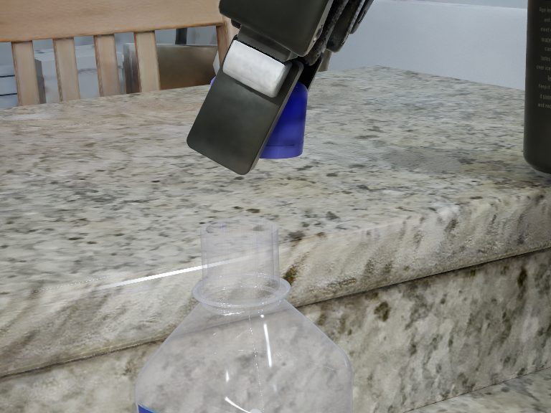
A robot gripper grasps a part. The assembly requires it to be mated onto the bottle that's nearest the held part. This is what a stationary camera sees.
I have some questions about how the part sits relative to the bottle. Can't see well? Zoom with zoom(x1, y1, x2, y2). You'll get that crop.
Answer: zoom(140, 100, 350, 310)
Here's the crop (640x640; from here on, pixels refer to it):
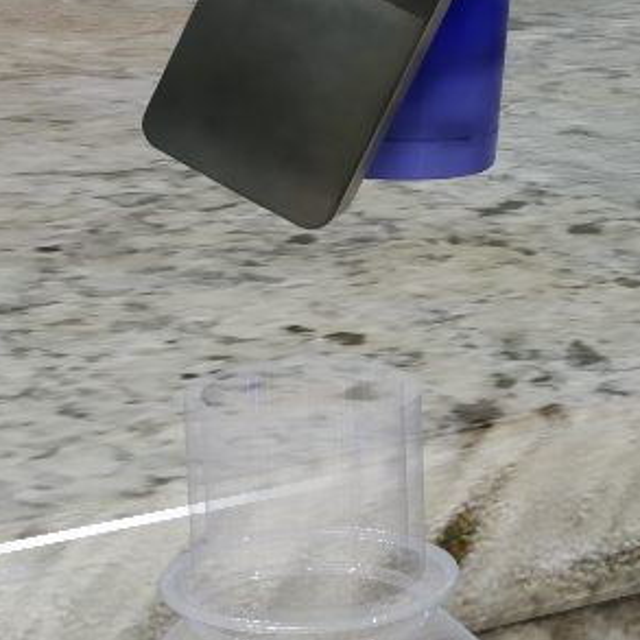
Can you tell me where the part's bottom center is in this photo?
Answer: [345, 147]
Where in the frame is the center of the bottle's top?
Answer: [302, 391]
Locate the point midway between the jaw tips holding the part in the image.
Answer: [287, 154]
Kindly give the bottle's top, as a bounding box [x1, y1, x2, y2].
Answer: [183, 358, 420, 425]
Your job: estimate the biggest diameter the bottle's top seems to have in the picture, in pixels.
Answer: 237 px
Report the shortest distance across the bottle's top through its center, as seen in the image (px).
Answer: 66 px
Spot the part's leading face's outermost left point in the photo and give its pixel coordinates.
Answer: [195, 134]
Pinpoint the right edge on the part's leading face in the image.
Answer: [494, 161]
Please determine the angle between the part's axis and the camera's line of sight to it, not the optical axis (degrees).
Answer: 79°
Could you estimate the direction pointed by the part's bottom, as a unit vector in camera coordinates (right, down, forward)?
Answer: [-0.10, 0.96, 0.24]
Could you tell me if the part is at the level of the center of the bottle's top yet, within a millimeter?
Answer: no
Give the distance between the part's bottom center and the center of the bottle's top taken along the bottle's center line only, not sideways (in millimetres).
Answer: 26 mm
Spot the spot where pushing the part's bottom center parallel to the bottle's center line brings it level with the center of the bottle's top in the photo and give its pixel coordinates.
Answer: [354, 389]
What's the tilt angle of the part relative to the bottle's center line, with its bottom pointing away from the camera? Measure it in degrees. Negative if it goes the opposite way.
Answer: -1
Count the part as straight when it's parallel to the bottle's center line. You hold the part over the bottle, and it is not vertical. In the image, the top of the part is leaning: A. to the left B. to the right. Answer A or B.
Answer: B
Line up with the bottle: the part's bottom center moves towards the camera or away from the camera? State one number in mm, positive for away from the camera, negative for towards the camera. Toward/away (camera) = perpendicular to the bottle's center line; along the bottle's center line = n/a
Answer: 0
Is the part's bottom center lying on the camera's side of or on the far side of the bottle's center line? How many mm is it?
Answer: 0 mm
